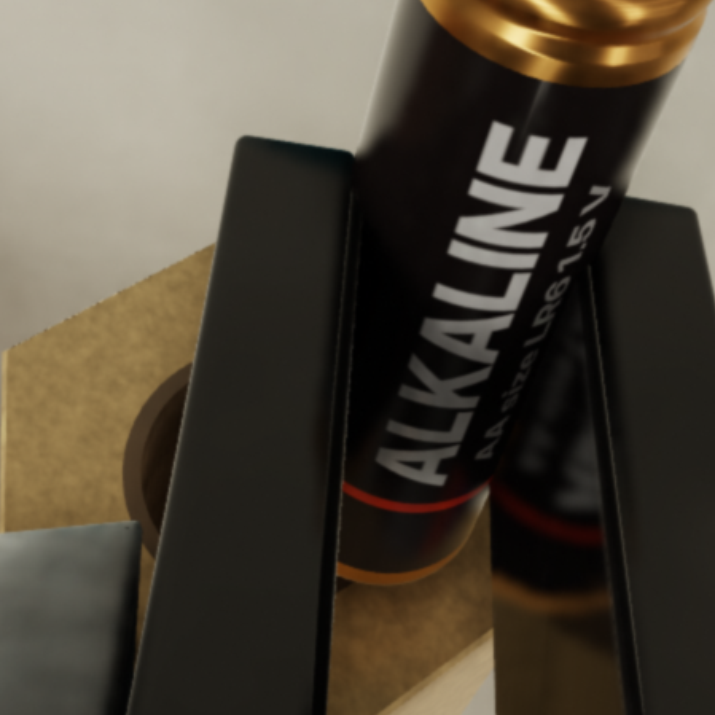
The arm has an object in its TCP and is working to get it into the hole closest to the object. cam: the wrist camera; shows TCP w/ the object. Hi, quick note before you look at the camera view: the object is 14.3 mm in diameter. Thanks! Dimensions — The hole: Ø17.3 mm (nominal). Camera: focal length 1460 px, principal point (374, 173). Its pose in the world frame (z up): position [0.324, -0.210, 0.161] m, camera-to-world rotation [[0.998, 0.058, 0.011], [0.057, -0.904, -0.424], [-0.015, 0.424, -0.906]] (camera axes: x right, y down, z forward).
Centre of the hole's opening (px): (266, 469)

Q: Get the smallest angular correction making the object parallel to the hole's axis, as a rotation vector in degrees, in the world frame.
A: [8, -1, 1]
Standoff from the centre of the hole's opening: 1.7 mm

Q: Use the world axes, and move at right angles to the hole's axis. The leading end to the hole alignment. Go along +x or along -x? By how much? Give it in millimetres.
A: -x, 7.1 mm
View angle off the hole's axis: 26°

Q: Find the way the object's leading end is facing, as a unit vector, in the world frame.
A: [-0.15, -0.93, -0.33]
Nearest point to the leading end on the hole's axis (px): (269, 458)

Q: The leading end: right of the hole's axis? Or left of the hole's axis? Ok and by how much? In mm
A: Right, 7.4 mm
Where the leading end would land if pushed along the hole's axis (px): (368, 506)
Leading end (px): (372, 496)
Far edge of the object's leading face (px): (395, 414)
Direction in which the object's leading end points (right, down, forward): [-0.19, 0.70, 0.69]
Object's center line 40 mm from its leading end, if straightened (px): (516, 129)
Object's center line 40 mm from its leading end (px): (530, 49)

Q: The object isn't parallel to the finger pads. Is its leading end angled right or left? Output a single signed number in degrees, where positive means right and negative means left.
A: -2
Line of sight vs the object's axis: 34°
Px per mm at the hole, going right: 14.5

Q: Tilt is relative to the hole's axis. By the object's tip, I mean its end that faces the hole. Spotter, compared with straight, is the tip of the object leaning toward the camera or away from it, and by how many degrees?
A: Toward the camera, 8°

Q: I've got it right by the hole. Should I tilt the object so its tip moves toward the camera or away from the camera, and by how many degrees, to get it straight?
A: Tip away from the camera, 8°
